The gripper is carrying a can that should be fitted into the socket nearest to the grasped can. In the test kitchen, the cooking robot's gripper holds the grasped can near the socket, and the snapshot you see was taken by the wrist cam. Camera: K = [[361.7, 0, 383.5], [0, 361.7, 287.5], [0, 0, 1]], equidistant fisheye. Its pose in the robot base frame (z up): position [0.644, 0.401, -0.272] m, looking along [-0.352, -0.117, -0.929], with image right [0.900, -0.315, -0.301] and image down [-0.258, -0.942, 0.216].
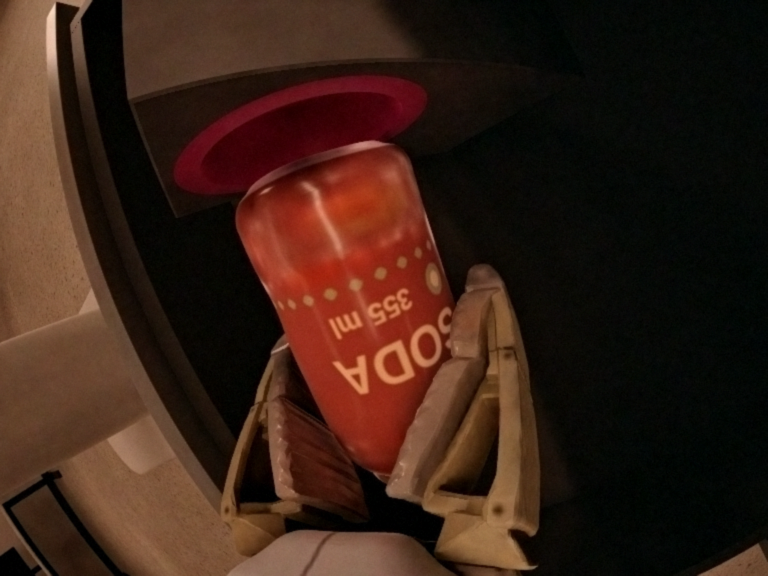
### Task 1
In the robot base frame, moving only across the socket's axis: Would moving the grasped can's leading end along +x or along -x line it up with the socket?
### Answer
+x
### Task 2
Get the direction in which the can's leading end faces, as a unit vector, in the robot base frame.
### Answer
[-0.02, 1.00, 0.08]
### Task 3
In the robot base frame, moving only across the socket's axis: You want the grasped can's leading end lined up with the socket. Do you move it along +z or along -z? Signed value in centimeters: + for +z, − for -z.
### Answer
1.5
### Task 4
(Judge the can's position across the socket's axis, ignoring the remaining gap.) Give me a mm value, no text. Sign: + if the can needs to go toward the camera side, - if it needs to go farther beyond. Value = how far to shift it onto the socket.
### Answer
16
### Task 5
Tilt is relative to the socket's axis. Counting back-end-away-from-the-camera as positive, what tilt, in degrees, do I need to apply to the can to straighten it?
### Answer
-4 degrees
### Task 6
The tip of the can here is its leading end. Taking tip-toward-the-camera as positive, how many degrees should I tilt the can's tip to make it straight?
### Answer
-4 degrees
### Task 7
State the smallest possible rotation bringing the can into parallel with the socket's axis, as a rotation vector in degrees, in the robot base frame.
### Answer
[-5, 0, -1]
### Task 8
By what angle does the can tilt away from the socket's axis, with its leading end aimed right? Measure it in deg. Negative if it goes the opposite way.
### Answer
-3
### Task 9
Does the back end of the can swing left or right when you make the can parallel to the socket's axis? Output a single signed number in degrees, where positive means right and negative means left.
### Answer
-3
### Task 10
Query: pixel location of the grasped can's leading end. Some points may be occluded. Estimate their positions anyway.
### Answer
(313, 167)
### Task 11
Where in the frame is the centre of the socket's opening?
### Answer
(302, 144)
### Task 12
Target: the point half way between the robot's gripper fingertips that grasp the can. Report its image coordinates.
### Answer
(389, 316)
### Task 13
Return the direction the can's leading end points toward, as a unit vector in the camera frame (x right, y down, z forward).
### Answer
[-0.35, -0.92, -0.19]
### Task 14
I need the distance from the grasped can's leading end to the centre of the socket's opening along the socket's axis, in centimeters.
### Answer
0.4
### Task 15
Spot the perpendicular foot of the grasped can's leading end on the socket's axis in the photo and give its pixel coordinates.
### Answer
(306, 156)
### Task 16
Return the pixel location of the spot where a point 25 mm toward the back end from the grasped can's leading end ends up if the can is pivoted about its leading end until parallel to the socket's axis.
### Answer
(334, 232)
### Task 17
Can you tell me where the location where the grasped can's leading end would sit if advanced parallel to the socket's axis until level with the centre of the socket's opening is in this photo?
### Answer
(309, 156)
